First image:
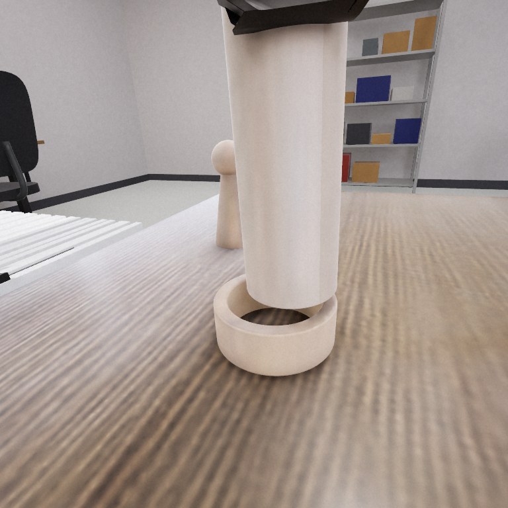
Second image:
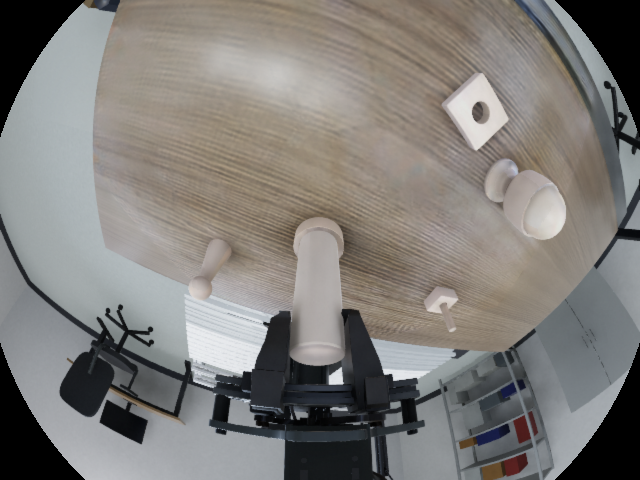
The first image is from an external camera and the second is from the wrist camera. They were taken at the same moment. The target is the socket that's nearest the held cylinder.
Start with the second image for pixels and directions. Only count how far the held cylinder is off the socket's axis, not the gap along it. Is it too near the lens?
Yes
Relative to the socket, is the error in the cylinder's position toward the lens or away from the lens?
Toward the lens
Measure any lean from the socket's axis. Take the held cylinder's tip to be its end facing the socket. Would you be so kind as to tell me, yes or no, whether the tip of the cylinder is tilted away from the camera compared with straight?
No
